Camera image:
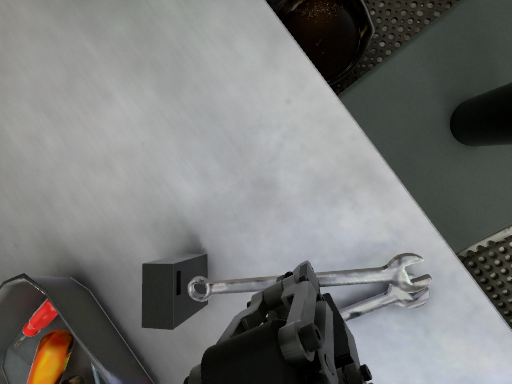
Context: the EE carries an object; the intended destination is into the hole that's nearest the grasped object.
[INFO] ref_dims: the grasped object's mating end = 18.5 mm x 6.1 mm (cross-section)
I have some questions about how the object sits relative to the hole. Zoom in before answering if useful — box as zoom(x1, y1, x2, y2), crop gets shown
zoom(140, 230, 280, 370)
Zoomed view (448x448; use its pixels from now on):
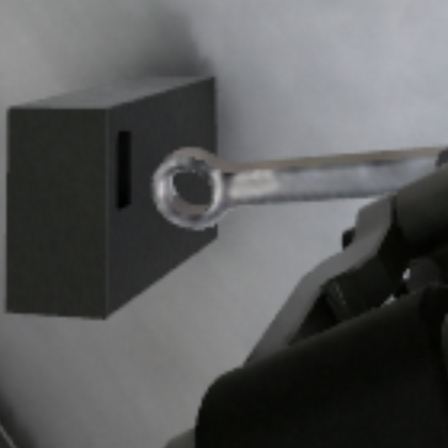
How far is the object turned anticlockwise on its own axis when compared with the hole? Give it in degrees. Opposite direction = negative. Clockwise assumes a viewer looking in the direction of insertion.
18
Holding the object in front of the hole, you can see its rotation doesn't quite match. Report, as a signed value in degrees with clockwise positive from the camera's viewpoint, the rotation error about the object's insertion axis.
-18 degrees
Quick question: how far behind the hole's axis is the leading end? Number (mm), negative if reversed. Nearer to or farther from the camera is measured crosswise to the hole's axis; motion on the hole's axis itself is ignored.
-9.5
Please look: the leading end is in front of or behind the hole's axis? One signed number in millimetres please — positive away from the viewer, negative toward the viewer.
-9.5
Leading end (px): [156, 190]
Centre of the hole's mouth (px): [123, 168]
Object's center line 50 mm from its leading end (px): [359, 175]
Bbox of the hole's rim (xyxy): [116, 127, 130, 211]
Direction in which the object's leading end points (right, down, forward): [-0.97, 0.14, 0.21]
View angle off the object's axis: 63°
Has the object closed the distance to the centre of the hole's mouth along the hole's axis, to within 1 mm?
No
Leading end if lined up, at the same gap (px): [176, 170]
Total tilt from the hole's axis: 5°
